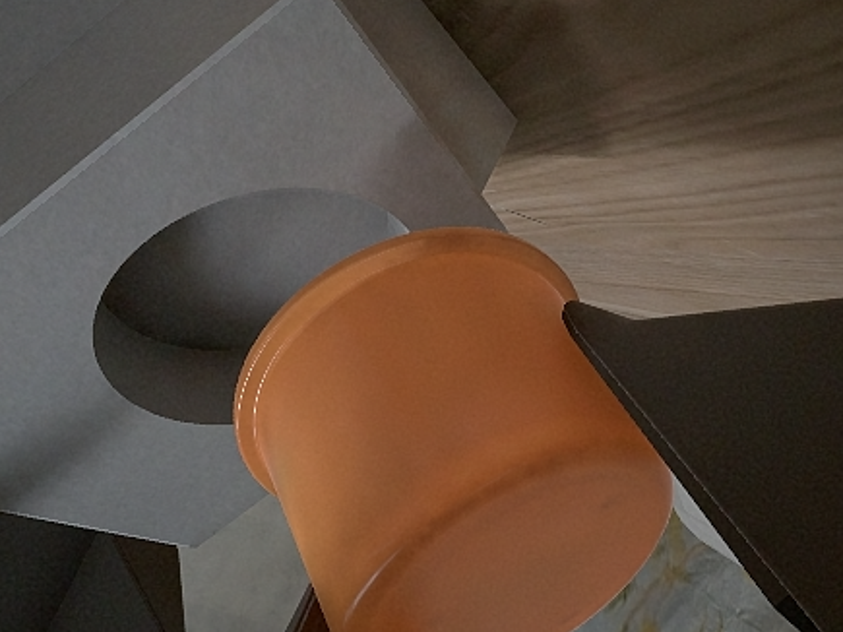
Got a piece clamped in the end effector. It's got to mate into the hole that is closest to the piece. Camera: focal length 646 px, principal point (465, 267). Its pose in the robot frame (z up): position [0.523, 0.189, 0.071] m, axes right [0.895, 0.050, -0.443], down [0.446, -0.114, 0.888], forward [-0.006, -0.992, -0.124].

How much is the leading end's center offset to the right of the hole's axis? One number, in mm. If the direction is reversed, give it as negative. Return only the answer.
20.1
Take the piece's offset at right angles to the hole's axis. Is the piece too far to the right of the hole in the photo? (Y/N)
Y
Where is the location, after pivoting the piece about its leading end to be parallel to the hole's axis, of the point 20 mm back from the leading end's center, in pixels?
(472, 481)
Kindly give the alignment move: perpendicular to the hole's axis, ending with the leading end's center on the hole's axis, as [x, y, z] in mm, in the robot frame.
[-10.8, -1.5, 17.6]
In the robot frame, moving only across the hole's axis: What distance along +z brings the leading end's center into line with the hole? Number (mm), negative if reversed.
17.6
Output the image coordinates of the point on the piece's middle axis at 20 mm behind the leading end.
(467, 471)
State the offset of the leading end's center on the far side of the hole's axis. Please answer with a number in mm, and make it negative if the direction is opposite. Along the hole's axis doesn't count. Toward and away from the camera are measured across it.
-5.1
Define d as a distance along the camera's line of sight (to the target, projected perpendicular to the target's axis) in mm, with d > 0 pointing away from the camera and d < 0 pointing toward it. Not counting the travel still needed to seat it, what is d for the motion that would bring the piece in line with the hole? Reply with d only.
5.1
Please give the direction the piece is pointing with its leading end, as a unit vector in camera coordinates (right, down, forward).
[-0.39, -0.53, 0.75]
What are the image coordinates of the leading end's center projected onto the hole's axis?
(320, 447)
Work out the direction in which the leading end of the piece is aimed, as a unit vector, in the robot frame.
[-0.59, -0.71, -0.39]
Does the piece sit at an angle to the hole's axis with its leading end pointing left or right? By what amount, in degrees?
0.7 degrees right
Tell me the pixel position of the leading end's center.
(422, 383)
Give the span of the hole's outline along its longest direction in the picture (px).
340
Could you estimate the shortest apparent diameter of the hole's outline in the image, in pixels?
224
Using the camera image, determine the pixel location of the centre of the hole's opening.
(276, 321)
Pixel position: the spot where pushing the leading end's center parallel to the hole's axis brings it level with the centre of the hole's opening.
(363, 266)
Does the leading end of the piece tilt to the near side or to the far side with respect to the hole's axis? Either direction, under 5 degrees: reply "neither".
Far side
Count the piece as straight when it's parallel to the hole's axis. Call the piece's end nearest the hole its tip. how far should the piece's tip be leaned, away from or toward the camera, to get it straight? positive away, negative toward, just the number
-9.6°
